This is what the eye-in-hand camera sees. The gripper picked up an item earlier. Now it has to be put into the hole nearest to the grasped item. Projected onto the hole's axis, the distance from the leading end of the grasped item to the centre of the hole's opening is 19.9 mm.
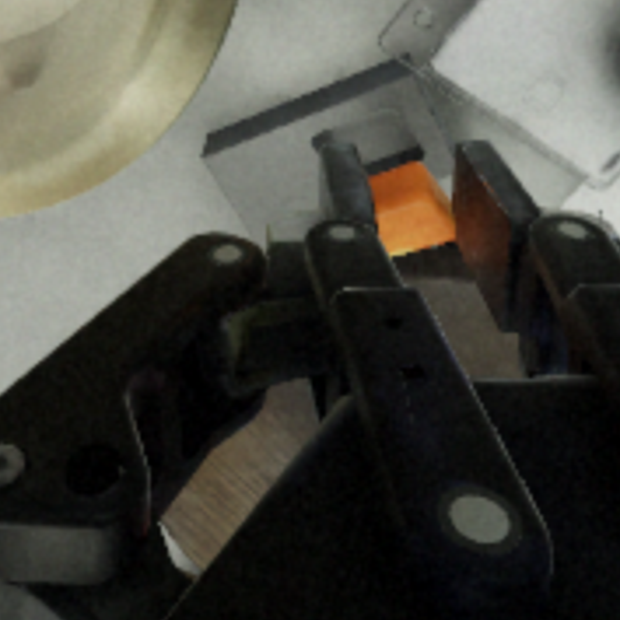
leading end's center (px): [393, 193]
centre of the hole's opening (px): [367, 148]
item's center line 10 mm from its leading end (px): [397, 225]
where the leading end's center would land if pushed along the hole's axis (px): [388, 145]
